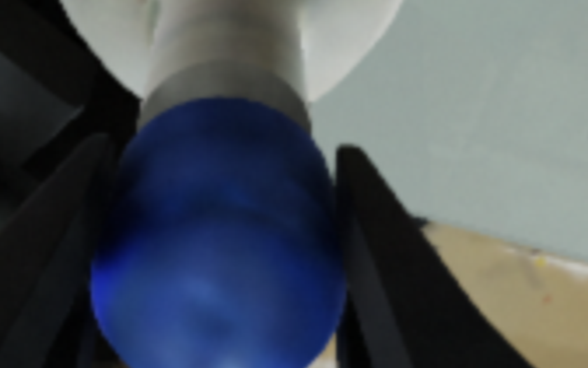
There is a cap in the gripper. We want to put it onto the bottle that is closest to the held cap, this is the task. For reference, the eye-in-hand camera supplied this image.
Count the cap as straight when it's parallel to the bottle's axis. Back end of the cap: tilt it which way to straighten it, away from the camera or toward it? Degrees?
Away from the camera, 6°
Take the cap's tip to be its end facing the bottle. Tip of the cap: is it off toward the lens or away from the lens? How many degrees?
Away from the lens, 6°
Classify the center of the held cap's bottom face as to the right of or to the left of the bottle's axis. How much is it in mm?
Right, 0.2 mm
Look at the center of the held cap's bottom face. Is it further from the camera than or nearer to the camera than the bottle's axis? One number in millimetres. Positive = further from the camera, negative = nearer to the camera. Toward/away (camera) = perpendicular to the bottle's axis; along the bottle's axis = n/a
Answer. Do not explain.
2.2
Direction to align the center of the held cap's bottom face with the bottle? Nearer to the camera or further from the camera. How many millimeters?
Nearer, 2.2 mm
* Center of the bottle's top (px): [224, 136]
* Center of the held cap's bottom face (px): [223, 197]
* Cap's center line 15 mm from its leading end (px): [216, 302]
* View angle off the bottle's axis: 43°
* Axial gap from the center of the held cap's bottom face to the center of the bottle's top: 7.9 mm
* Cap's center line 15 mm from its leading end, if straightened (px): [218, 314]
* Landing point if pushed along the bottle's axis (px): [225, 149]
